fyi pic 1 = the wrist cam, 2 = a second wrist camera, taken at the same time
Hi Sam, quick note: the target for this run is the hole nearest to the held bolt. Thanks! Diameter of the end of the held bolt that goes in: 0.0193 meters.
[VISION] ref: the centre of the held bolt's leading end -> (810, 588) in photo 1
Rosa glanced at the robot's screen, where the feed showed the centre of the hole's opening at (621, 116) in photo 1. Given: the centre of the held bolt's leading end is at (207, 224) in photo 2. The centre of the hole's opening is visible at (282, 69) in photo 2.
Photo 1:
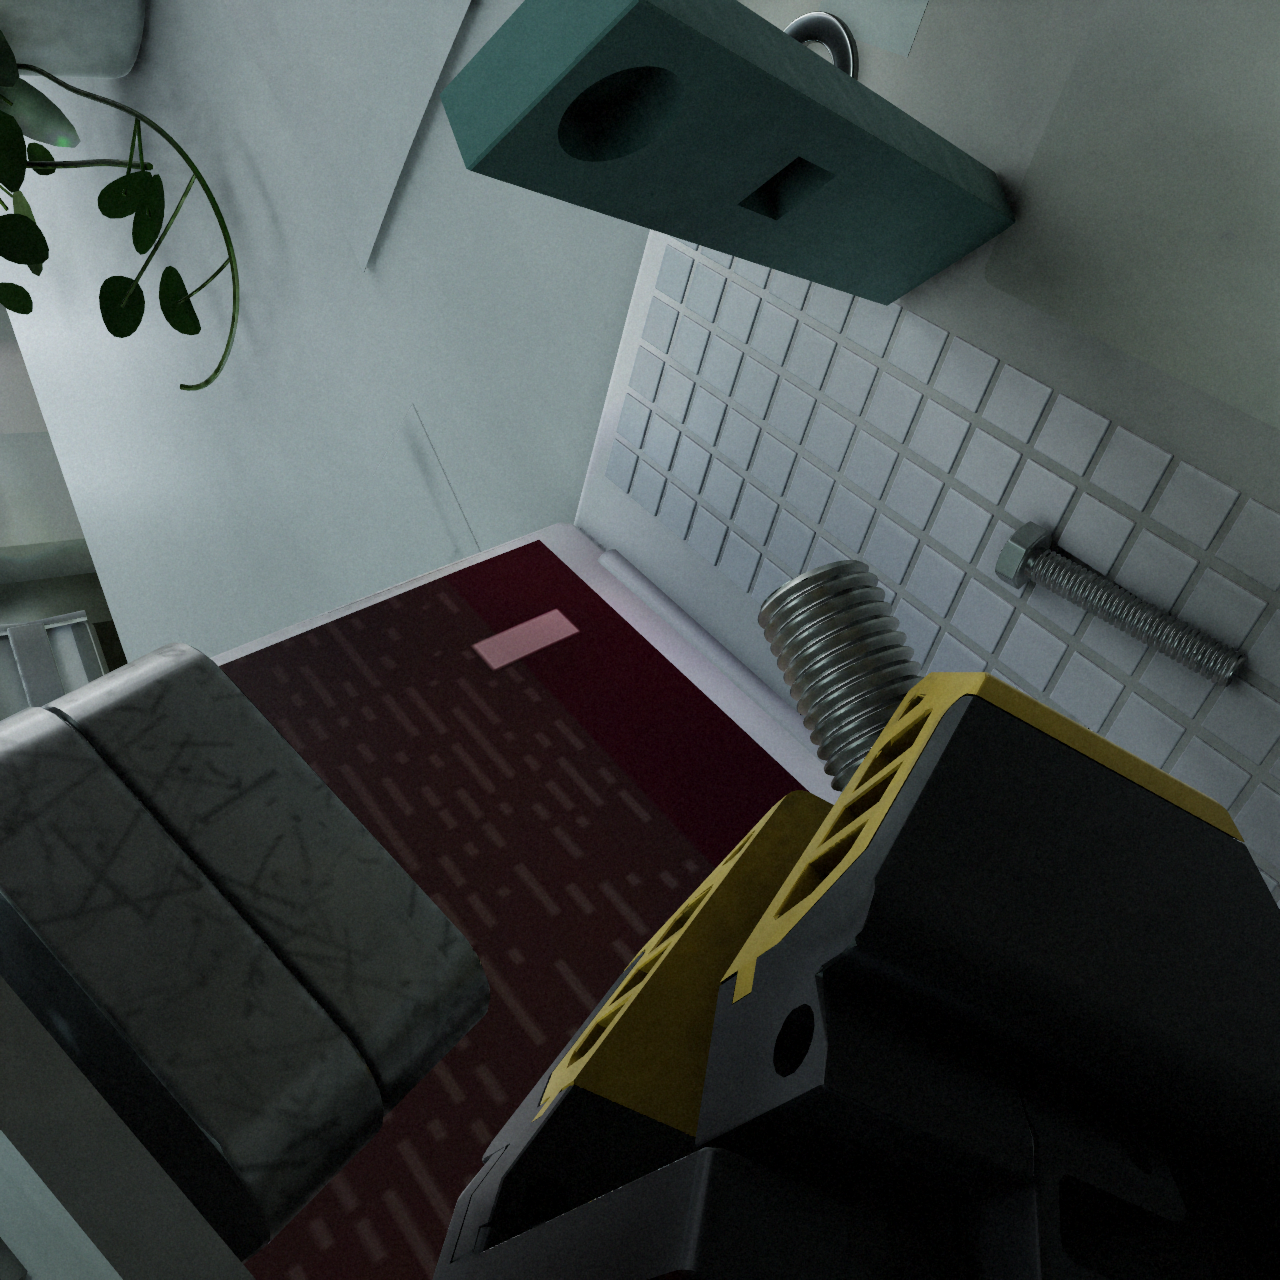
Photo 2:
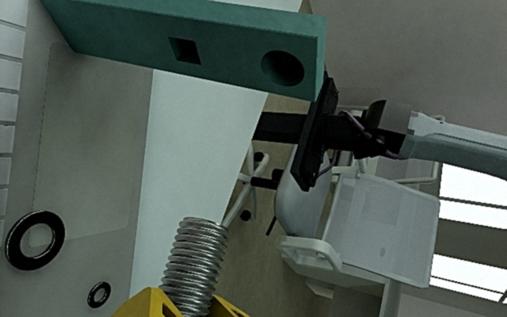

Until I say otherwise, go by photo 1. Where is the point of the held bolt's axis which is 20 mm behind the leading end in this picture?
(864, 704)
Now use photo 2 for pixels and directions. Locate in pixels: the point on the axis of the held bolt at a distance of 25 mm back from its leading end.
(186, 294)
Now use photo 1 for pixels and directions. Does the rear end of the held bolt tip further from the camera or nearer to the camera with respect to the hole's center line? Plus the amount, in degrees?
nearer, 10.1°
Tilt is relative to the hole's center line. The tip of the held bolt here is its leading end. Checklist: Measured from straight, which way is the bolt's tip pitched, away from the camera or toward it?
The tip is pitched 10.1° away from the camera.
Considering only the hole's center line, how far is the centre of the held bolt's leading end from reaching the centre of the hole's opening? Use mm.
85 mm
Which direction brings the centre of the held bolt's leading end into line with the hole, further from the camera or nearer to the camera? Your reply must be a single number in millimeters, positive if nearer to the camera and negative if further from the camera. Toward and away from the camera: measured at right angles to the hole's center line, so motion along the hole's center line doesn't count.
0
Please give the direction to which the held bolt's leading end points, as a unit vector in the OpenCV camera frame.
[-0.35, -0.88, 0.32]
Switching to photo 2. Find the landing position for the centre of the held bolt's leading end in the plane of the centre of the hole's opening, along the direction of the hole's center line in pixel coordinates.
(282, 70)
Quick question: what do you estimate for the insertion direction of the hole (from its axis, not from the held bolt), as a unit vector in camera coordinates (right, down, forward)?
[0.37, -0.79, 0.49]
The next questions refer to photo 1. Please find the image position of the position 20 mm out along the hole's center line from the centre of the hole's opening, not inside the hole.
(662, 221)
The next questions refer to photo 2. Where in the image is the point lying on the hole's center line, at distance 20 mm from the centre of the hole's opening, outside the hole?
(267, 98)
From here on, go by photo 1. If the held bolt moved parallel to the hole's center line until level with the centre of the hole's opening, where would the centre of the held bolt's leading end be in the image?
(623, 114)
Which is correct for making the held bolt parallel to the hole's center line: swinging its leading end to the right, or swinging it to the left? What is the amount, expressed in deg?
right, 3.4°
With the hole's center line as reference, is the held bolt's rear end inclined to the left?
no
